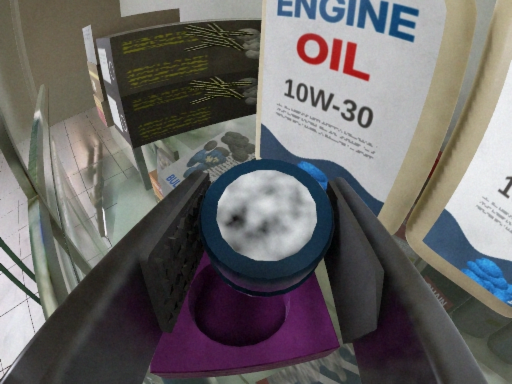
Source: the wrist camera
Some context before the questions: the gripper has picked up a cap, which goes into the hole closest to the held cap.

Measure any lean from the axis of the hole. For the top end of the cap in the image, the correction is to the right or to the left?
right

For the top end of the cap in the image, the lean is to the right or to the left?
left

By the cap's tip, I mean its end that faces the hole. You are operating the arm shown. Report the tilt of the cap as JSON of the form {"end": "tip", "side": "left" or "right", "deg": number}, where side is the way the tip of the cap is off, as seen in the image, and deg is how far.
{"end": "tip", "side": "right", "deg": 2}

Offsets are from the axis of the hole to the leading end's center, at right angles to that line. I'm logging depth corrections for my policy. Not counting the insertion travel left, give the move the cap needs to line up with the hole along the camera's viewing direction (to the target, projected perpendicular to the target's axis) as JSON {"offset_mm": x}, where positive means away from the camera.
{"offset_mm": -10.9}

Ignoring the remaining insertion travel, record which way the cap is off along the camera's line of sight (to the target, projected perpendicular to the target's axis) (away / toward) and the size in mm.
Away, 10.9 mm

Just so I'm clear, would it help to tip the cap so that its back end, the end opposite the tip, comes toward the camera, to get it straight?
No

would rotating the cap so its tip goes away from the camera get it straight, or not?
no

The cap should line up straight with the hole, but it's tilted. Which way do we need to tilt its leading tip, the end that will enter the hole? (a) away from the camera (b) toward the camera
b

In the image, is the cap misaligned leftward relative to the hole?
No

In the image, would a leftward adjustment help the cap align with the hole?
Yes

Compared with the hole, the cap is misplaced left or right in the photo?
Right
